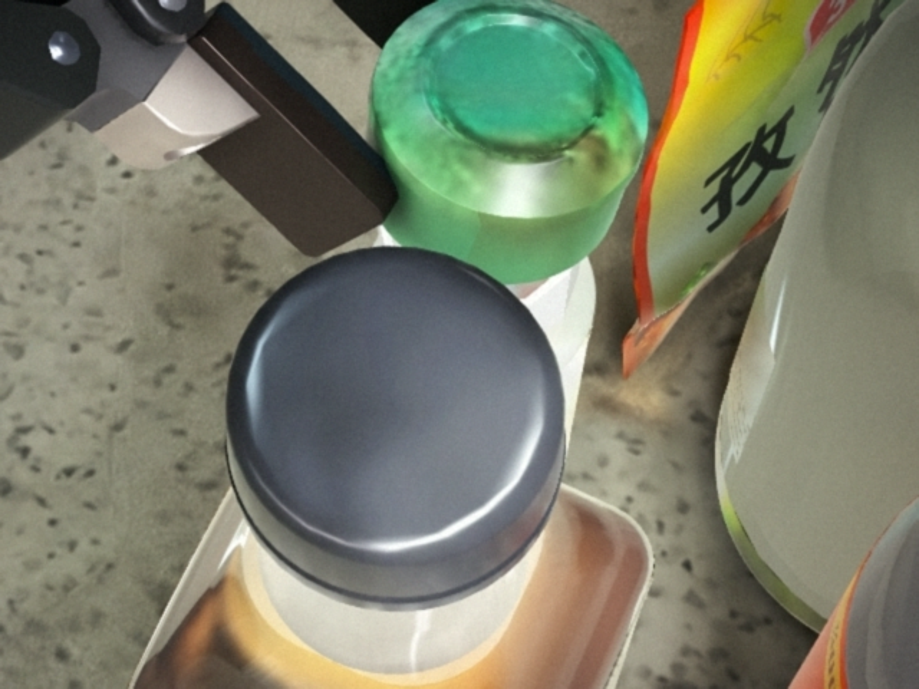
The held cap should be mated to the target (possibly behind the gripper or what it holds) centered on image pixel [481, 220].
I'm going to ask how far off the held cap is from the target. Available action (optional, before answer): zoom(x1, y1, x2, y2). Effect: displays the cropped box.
zoom(260, 0, 740, 480)
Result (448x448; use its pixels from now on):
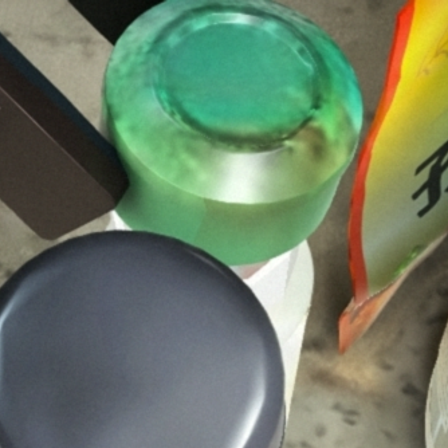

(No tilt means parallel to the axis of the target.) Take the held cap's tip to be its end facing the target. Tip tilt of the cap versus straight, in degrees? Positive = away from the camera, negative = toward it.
-8°

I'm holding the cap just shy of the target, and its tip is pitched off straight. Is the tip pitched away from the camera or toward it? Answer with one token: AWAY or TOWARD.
TOWARD

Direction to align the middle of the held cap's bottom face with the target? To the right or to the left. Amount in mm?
0.8 mm left

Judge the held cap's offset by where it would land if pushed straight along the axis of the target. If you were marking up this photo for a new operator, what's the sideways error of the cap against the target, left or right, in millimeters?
Right, 0.8 mm

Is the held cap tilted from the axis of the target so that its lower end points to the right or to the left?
left

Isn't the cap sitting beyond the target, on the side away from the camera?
No

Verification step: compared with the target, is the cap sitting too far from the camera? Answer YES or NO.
NO

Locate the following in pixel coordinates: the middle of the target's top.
[206, 206]

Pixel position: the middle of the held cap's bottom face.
[214, 164]

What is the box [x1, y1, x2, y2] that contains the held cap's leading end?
[93, 65, 334, 267]

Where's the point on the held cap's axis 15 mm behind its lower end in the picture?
[230, 109]

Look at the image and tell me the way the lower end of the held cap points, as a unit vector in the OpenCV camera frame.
[-0.16, 0.50, 0.85]

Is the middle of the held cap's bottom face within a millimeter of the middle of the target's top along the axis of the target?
no

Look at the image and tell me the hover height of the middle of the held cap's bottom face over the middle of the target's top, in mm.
28.5

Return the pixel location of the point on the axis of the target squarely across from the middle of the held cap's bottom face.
[212, 128]

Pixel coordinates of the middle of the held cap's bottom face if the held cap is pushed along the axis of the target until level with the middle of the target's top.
[209, 239]

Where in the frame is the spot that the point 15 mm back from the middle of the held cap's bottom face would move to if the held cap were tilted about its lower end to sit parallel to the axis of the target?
[217, 119]
